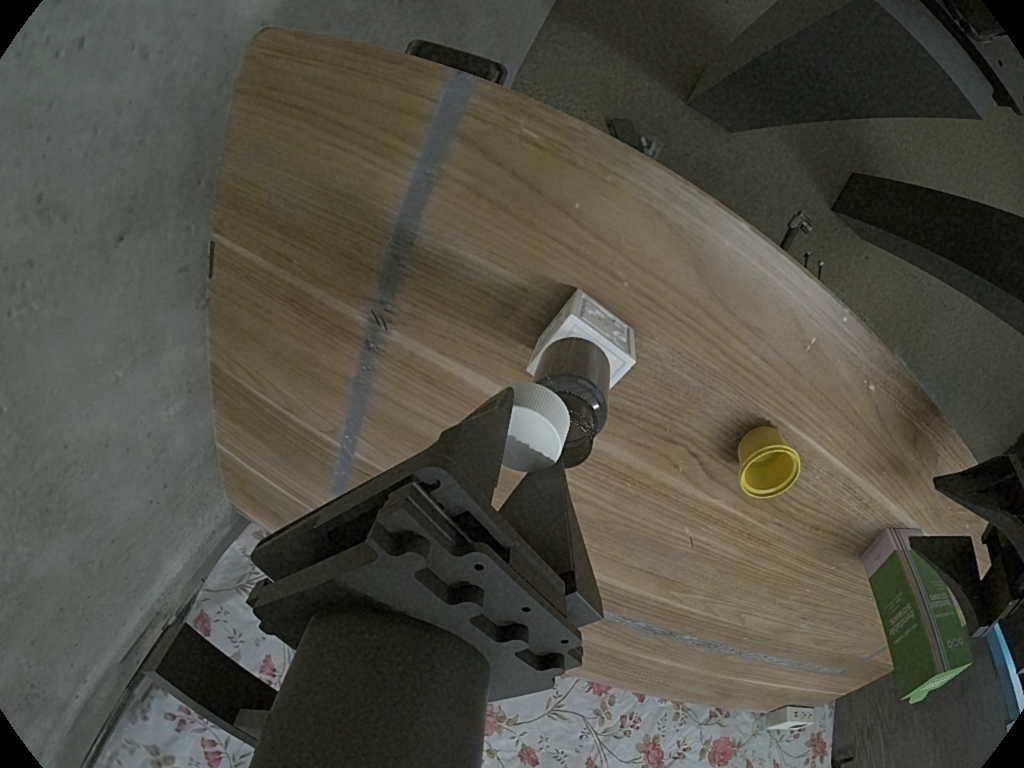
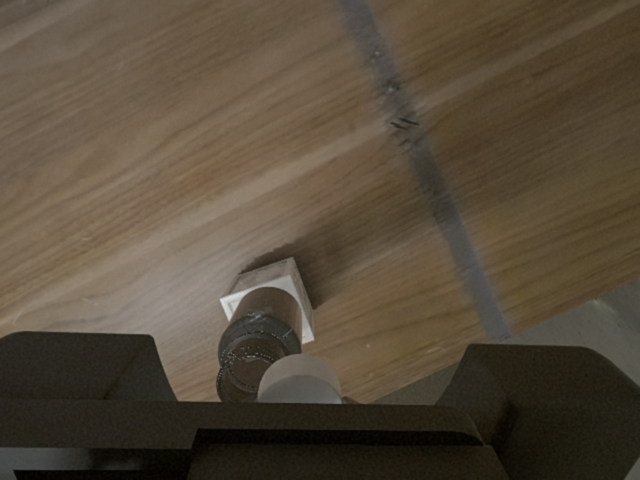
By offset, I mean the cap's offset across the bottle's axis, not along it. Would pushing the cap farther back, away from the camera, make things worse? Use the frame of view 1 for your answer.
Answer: No
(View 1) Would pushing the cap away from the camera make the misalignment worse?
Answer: No
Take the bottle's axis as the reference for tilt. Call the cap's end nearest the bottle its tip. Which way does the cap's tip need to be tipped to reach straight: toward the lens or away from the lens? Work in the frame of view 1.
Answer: Away from the lens, by 3°.
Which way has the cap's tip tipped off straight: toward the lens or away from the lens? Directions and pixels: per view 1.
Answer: Toward the lens, by 3°.
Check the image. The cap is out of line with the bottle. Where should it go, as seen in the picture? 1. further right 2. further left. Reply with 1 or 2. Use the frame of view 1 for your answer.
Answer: 1
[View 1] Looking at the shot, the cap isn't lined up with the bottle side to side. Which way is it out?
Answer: Left
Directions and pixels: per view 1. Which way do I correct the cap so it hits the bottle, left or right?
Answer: right
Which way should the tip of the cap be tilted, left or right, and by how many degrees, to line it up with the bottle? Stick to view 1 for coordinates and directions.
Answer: Left, 4 degrees
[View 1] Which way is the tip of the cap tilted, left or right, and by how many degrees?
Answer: Right, 4 degrees
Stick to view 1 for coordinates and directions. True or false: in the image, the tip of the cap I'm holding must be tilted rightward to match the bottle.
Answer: False
